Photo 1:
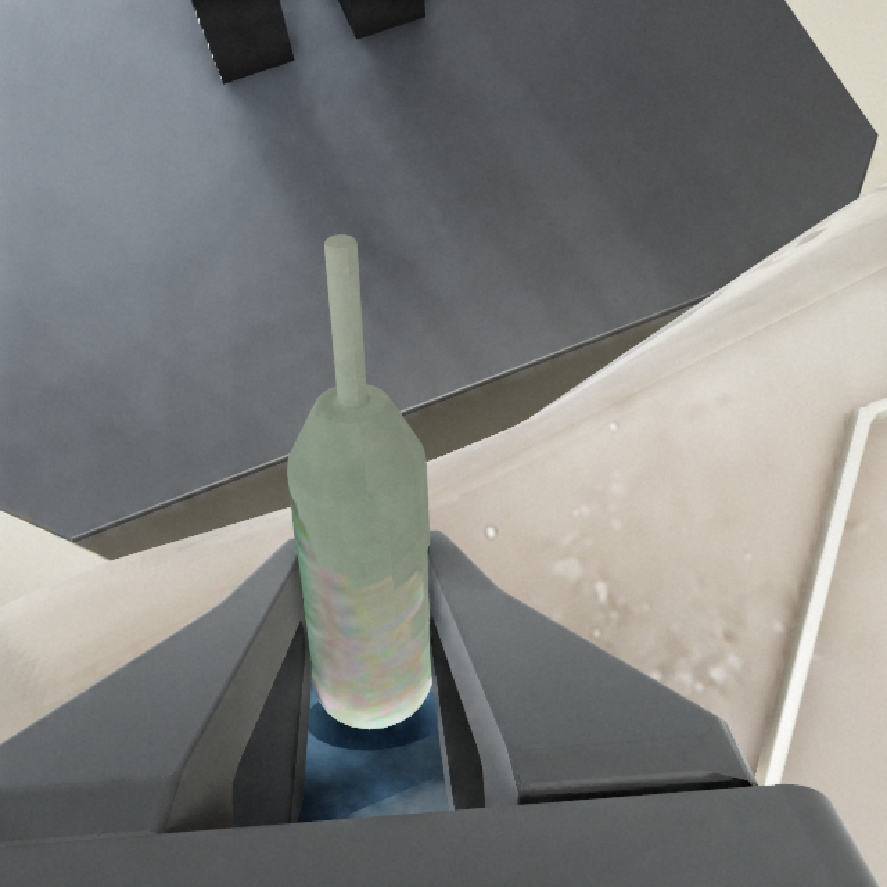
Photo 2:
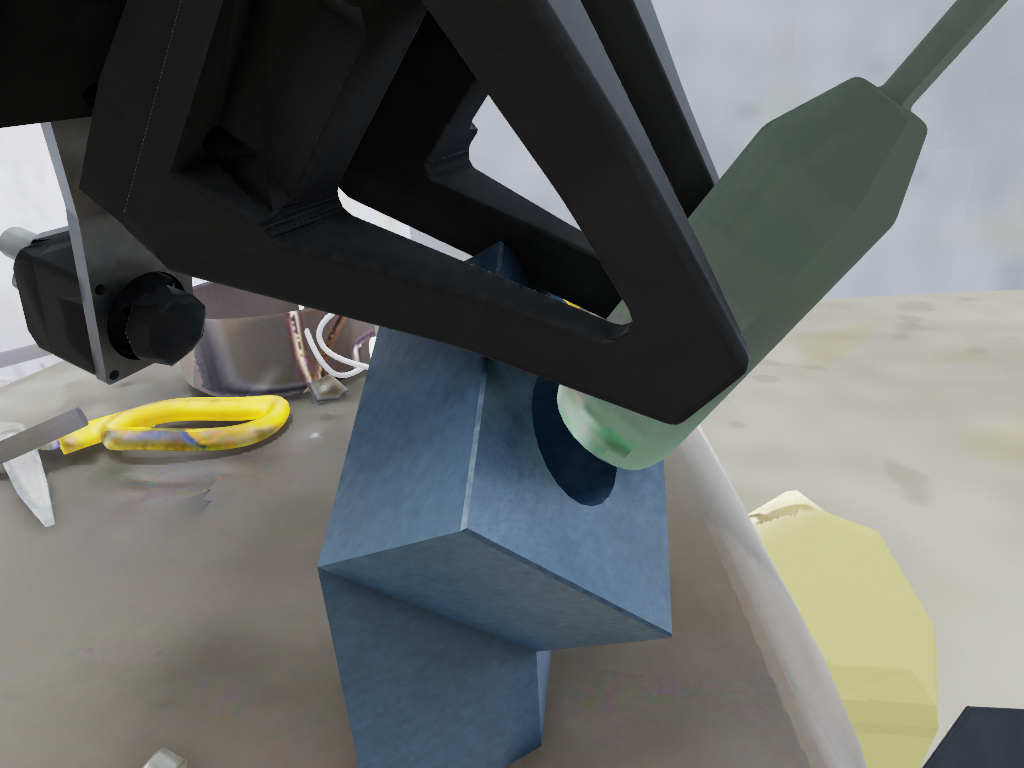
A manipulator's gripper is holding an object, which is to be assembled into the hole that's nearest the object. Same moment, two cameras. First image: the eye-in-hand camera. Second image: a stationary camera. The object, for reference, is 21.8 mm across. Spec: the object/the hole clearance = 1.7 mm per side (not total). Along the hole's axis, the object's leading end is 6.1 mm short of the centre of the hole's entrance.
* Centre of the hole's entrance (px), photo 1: (376, 713)
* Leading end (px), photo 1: (373, 682)
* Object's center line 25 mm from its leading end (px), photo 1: (366, 581)
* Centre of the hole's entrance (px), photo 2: (577, 433)
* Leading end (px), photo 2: (607, 422)
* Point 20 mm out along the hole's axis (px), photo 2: (682, 399)
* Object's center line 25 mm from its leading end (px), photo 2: (701, 315)
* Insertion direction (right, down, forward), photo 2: [-0.77, 0.31, 0.56]
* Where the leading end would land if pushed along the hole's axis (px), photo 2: (577, 431)
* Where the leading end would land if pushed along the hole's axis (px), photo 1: (375, 714)

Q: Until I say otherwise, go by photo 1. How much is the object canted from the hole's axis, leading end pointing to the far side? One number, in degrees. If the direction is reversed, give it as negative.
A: +27

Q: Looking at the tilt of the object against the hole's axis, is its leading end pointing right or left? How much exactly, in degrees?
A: 1° right

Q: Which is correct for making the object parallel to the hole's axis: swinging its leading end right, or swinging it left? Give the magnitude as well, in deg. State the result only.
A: 1° left

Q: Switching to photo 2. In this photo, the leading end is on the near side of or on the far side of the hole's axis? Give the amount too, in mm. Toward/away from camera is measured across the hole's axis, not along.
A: 0 mm
